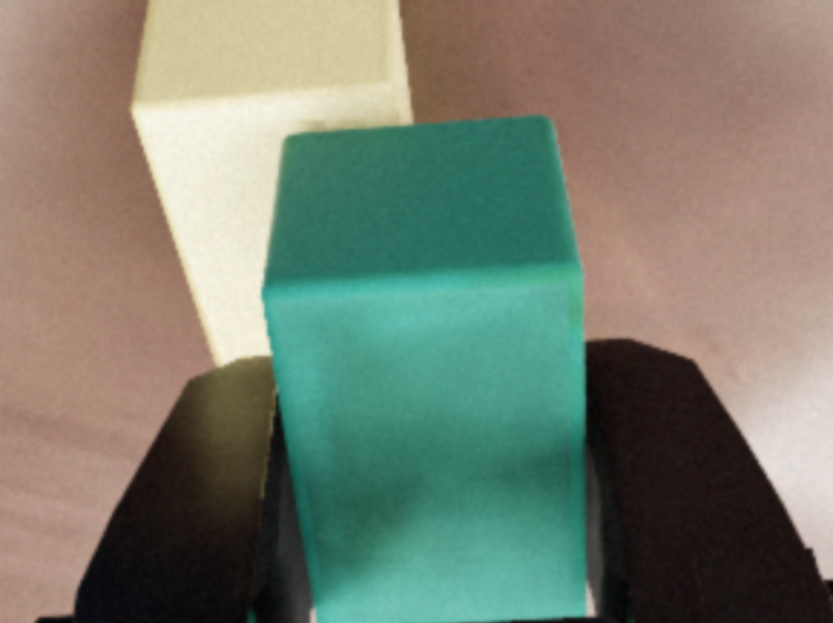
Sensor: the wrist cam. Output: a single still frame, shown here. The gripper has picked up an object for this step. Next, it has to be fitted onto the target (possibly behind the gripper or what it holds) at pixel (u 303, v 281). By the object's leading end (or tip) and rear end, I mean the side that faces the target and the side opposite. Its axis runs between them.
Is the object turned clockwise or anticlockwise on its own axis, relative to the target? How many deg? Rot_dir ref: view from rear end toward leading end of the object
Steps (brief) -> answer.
Across its leading end, its midline runs from [312, 351] to [558, 335]
Matched to the target, that would run from [312, 353] to [558, 333]
So it's rolled about 1° clockwise
Final answer: 1 degree clockwise

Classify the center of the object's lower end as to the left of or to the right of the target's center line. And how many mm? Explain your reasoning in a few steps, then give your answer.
Leading end at [435, 343], target at [303, 281]
Gap along the axis ≈ 9.0 mm
Pushed straight on, it lands at [432, 285]
Its miss has a component of 129.3 px to the right
Scale that way ≈ 8.22 px/mm
Offset = 129.3 / 8.22 = 15.7 mm
Final answer: 15.7 mm right

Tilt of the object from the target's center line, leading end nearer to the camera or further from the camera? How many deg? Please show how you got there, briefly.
If it were straight, the object would be seen about 52° from end-on
It's seen about 39° from end-on
Its rear end leans 52 - 39 = 13° nearer to the camera, so its leading end points further from the camera
Final answer: 13 degrees further

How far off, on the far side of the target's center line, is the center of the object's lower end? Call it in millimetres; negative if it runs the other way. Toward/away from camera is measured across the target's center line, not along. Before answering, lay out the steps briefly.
Leading end at [435, 343], target at [303, 281]
Gap along the axis ≈ 9.0 mm
Pushed straight on, it lands at [432, 285]
Its miss has a component of 3.5 px further from the camera
Scale that way ≈ 5.29 px/mm
Offset = 3.5 / 5.29 = 0.7 mm
Final answer: +0.7

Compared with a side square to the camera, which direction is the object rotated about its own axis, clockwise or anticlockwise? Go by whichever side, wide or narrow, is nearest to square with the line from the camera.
anticlockwise
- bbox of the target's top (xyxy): [125, 83, 442, 431]
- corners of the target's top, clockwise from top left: [125, 106], [396, 83], [442, 417], [233, 431]
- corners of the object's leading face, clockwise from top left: [279, 129], [553, 108], [563, 519], [339, 533]
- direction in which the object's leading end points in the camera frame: [0.00, -0.55, 0.83]
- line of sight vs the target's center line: 50 degrees
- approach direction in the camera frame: [-0.01, -0.74, 0.68]
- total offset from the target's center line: 15.7 mm
